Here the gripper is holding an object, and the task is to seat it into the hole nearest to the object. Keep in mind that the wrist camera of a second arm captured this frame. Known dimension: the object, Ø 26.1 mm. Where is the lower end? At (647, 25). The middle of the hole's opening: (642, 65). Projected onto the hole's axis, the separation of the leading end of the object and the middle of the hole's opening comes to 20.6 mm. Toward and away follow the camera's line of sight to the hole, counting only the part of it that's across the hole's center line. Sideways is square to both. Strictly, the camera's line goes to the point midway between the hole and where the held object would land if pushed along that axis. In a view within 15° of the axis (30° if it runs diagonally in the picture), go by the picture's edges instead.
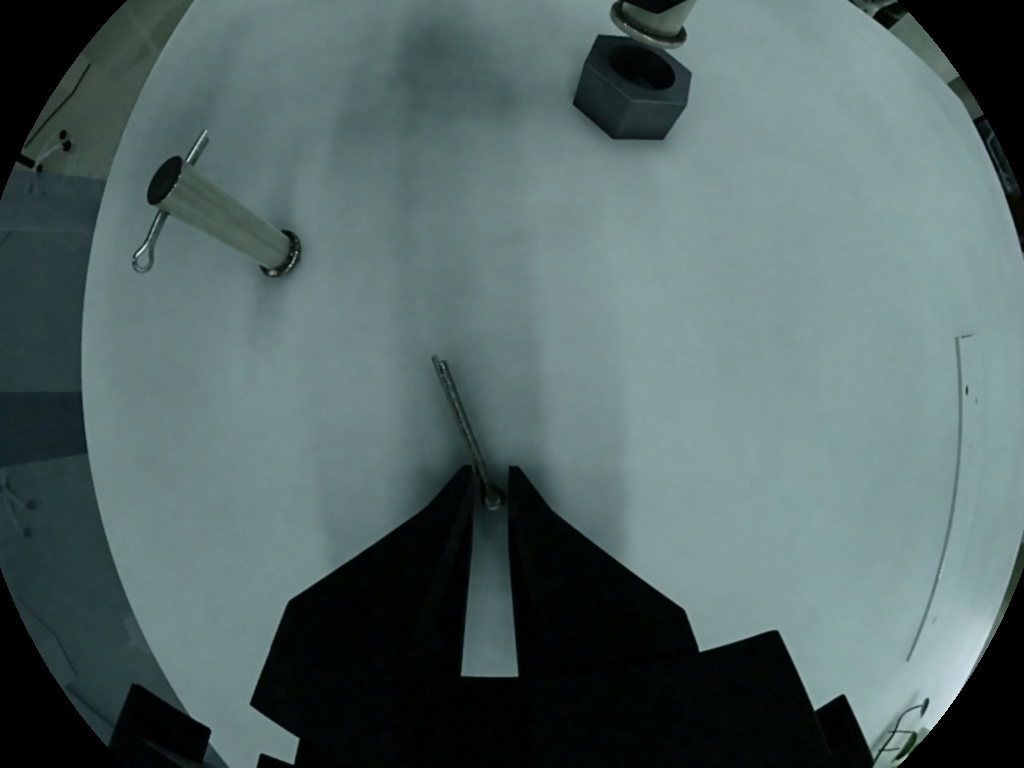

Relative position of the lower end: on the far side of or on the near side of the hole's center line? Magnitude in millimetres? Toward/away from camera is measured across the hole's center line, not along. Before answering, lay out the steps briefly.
Lower end at (647, 25), hole at (642, 65)
Gap along the axis ≈ 20.6 mm
Pushed straight in, it lands at (630, 65)
Its miss has a component of 4.2 px to the near side
Scale that way ≈ 1.41 px/mm
Offset = 4.2 / 1.41 = 3.0 mm
Final answer: Near side, 3.0 mm
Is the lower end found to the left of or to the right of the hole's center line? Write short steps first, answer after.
Lower end at (647, 25), hole at (642, 65)
Gap along the axis ≈ 20.6 mm
Pushed straight in, it lands at (630, 65)
Its miss has a component of 11.1 px left
Scale that way ≈ 2.75 px/mm
Offset = 11.1 / 2.75 = 4.0 mm
Final answer: Left
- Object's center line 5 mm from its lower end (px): (652, 15)
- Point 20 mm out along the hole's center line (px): (659, 28)
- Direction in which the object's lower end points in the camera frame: [-0.07, 0.00, 1.00]
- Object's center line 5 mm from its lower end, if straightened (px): (651, 15)
